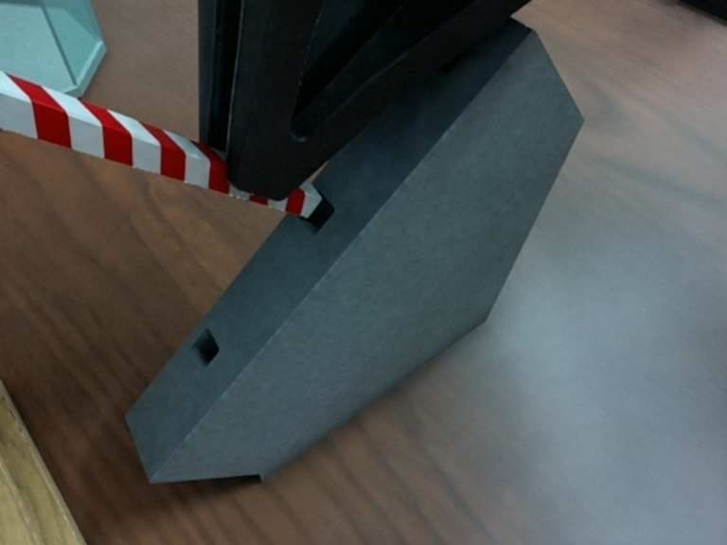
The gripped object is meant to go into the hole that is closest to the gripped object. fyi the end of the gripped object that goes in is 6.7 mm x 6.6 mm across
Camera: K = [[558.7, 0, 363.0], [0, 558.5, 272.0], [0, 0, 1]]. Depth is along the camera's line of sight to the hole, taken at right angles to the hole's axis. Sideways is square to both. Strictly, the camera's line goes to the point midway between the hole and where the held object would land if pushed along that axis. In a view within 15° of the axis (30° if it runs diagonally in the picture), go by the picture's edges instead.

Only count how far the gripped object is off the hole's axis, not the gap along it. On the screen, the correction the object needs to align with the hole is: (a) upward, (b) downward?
(b) downward
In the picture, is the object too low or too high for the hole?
It's too high in the picture.
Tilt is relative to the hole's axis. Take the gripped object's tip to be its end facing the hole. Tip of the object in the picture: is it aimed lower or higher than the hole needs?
higher
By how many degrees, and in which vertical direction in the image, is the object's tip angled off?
6.6° up
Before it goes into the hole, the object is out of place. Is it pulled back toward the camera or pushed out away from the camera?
Pulled back
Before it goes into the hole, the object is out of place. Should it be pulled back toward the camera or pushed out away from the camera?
Pushed out
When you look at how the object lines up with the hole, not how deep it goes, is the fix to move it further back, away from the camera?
Yes
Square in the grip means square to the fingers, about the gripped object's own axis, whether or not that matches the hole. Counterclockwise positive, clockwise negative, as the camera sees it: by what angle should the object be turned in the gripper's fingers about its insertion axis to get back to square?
14.3°
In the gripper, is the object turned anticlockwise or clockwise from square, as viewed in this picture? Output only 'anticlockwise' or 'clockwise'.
clockwise
